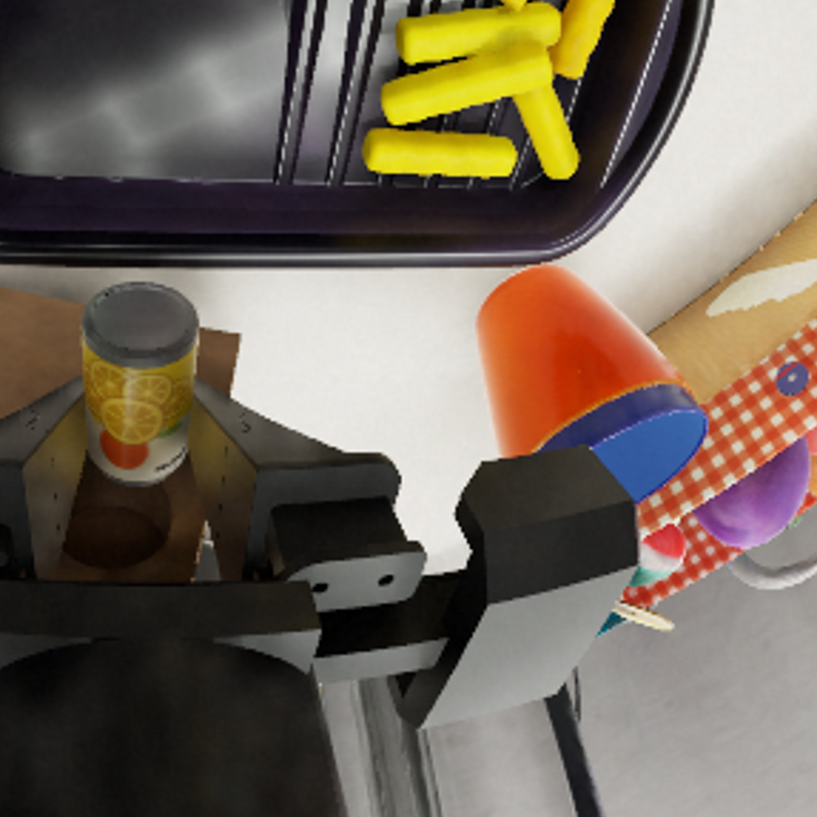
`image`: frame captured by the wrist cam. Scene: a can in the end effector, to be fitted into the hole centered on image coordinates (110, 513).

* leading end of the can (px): [136, 455]
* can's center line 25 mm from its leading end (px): [138, 396]
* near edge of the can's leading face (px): [137, 488]
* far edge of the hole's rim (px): [110, 462]
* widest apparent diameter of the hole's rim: 125 px
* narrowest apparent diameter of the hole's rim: 106 px
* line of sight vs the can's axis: 38°
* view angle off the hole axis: 28°
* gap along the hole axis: 2 mm
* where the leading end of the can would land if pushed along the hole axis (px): [136, 458]
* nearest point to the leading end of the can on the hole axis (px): [109, 511]
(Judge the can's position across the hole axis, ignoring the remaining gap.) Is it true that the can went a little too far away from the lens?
Yes
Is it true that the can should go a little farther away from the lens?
No
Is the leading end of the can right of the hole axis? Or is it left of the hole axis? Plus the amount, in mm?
7 mm right
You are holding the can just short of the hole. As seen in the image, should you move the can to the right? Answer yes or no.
No
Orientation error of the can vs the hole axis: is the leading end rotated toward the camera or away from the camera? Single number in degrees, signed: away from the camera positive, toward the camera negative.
-5
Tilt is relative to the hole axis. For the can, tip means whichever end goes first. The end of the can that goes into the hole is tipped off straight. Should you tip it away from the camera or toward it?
away
